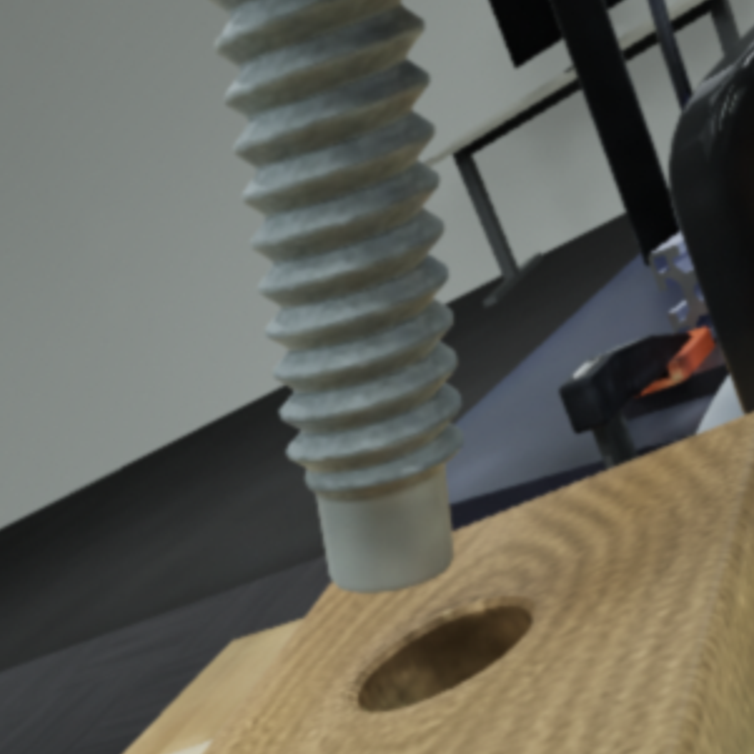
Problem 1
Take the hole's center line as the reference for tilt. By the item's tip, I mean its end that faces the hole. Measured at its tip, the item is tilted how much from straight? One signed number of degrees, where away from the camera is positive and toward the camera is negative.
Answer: +6°
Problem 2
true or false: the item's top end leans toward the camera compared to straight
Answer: true
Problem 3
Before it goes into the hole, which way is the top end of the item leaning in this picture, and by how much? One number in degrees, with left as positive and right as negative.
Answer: -18°
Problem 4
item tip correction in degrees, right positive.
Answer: 18
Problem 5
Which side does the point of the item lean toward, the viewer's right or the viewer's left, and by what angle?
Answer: The viewer's left, 18°
